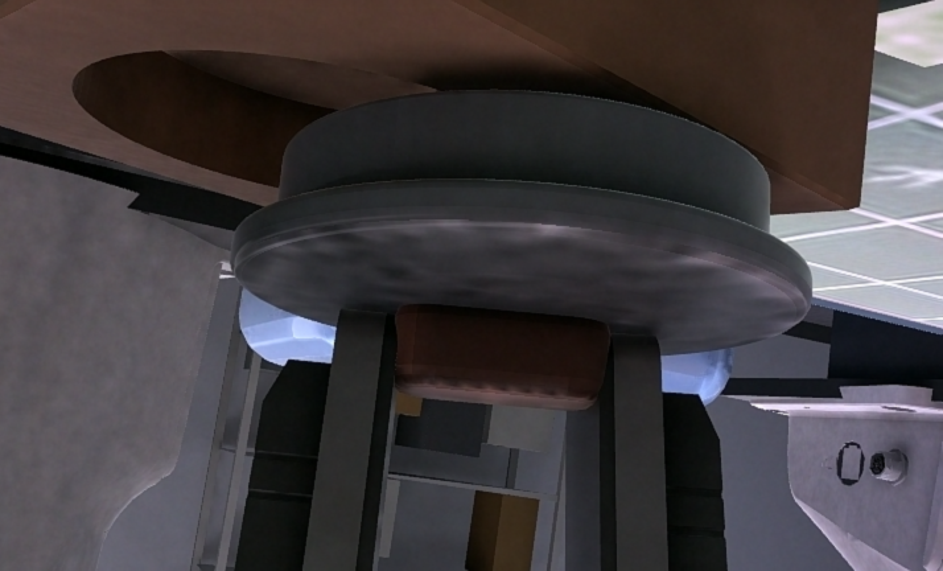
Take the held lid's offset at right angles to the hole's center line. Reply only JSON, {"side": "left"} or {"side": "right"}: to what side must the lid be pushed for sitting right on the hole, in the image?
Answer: {"side": "left"}
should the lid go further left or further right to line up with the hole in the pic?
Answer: further left
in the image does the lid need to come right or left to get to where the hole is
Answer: left
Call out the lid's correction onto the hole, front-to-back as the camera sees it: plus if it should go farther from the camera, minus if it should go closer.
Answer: +15.6 mm
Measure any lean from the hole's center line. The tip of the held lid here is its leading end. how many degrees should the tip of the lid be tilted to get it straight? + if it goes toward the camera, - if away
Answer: +5°
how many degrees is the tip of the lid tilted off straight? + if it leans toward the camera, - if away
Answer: -5°
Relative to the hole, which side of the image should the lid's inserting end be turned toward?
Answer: Right
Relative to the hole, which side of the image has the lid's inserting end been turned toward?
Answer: Left
